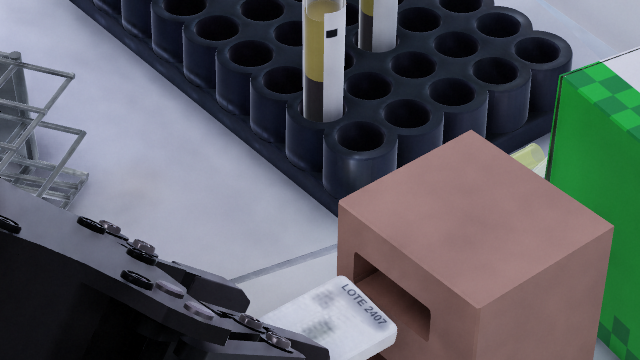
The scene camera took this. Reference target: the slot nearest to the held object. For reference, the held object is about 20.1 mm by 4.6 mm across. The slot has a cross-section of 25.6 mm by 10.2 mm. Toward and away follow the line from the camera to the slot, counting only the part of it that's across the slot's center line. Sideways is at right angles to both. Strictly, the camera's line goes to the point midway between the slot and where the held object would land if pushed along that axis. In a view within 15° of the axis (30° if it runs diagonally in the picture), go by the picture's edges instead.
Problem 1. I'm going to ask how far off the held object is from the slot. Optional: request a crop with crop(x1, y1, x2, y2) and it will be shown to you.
crop(270, 140, 490, 360)
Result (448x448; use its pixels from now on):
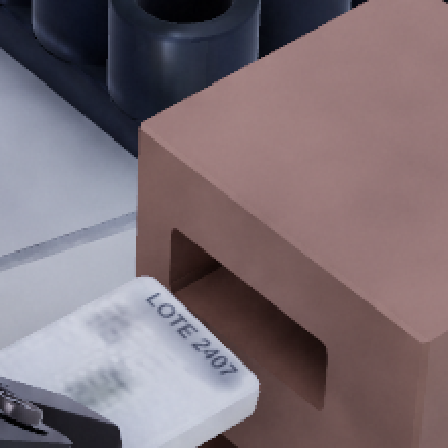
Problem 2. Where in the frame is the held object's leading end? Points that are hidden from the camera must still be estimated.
(204,339)
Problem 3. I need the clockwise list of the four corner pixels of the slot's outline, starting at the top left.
(171,224), (328,346), (323,414), (169,291)
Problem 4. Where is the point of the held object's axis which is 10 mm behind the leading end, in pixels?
(135,378)
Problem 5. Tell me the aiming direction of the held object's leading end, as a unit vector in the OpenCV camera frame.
[0.76, -0.37, 0.53]
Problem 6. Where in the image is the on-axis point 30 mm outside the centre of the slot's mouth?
(36,441)
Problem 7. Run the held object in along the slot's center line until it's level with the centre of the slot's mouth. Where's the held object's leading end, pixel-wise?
(243,316)
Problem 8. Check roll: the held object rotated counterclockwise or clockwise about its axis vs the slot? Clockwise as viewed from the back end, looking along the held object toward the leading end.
Clockwise
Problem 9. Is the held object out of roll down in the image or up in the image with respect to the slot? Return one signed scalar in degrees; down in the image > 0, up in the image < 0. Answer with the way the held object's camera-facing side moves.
8
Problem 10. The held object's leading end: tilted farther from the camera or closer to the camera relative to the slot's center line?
Farther
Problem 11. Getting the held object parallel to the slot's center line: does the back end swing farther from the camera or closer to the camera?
Farther
